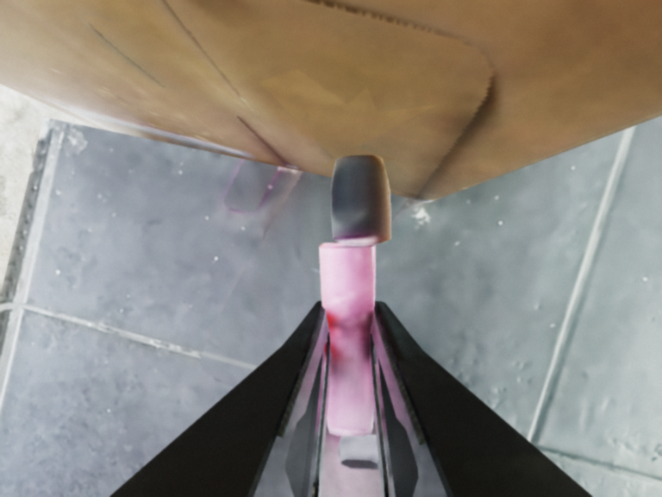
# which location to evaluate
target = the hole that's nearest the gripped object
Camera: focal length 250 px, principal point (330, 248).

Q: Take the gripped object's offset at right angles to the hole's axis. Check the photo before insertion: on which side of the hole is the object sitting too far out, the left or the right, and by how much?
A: The left, 7 mm
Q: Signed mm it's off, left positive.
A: 7 mm
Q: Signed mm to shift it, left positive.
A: -7 mm
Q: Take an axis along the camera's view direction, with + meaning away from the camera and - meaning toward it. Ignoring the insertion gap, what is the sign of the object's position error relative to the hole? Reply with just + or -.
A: +
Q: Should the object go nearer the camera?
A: Yes
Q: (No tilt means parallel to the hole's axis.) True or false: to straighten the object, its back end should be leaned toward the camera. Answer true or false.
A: true
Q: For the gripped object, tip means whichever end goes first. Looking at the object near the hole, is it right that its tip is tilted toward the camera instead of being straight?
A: Yes
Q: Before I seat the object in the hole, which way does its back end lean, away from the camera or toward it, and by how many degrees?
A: Away from the camera, by 13 degrees.
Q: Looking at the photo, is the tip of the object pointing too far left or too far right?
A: It's pointing too far right.
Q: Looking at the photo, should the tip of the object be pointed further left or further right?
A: It should be pointed further left.
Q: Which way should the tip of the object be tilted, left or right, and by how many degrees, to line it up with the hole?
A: Left, 6 degrees
